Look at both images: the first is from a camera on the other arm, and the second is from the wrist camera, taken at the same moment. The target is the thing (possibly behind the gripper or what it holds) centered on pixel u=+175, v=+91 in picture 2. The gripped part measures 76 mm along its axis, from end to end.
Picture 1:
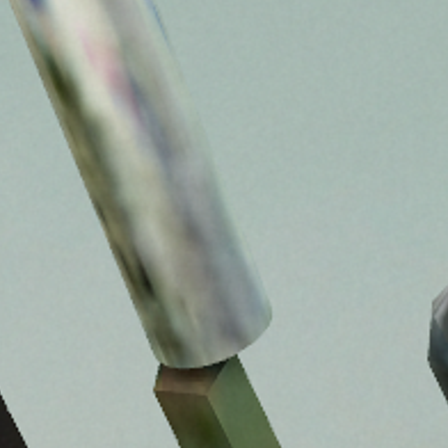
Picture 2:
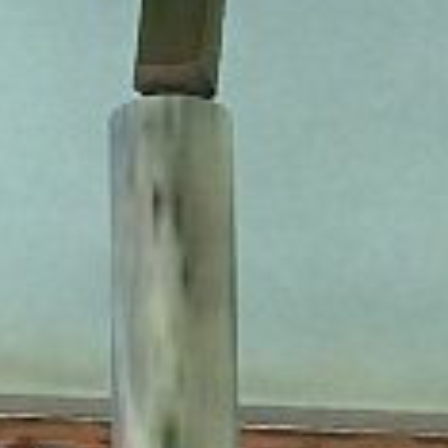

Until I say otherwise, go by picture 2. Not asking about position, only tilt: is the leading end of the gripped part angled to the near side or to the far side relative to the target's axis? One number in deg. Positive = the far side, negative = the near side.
-6

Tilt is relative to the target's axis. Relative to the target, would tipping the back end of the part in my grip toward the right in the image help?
No

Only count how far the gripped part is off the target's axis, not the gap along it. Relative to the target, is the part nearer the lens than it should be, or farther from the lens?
Farther

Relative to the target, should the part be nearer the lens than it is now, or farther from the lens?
Nearer

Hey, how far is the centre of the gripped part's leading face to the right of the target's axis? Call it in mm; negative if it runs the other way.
-0.2

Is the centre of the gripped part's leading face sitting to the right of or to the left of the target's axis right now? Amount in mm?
Left, 0.2 mm
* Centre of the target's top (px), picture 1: (189, 363)
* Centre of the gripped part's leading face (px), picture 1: (212, 330)
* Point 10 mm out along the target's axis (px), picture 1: (153, 288)
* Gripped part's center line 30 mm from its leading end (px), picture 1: (109, 69)
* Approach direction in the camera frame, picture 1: [0.42, 0.64, 0.64]
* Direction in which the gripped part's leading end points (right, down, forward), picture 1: [0.39, 0.74, 0.55]
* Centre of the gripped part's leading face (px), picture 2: (171, 122)
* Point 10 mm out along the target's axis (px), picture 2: (168, 187)
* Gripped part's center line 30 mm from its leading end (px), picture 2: (175, 422)
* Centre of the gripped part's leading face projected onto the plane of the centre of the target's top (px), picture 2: (171, 112)
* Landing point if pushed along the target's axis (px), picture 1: (216, 338)

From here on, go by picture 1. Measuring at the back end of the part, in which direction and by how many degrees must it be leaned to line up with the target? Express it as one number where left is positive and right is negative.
+3°

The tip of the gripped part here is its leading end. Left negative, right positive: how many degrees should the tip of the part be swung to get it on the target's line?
3°

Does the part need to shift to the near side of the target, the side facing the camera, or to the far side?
near

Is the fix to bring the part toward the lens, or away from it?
Toward the lens, 1.7 mm.
